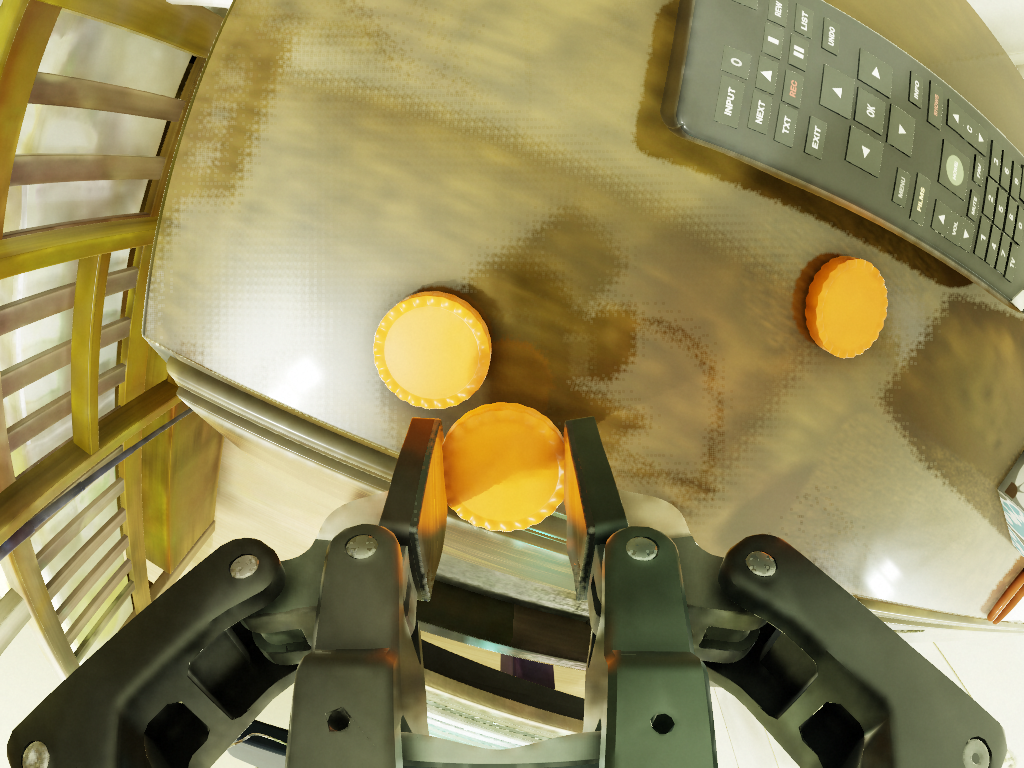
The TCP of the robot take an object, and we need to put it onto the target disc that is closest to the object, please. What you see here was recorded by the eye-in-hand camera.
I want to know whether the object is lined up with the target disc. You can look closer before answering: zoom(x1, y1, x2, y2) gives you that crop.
zoom(290, 200, 720, 630)
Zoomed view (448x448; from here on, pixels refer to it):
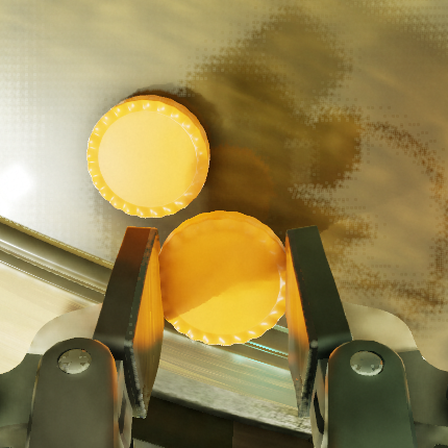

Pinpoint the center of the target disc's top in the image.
(145,161)

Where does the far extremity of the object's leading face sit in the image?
(207,329)

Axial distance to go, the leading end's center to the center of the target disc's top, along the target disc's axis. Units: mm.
16.7 mm

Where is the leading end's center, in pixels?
(223,274)

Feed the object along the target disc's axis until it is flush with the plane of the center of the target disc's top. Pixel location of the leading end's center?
(224,241)

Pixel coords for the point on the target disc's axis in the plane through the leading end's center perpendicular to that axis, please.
(132,184)

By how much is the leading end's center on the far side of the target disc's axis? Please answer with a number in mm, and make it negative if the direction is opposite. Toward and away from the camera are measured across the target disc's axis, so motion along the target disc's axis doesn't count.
16.9

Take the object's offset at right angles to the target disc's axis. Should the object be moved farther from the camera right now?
No

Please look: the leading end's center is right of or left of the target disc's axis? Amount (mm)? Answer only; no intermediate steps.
right, 24.9 mm

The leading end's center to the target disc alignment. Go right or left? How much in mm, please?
left, 24.9 mm

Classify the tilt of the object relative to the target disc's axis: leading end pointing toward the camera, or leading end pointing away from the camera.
away

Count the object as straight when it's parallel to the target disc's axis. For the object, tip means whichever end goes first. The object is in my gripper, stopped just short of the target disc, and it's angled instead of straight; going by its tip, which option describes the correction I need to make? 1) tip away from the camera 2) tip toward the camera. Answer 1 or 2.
2
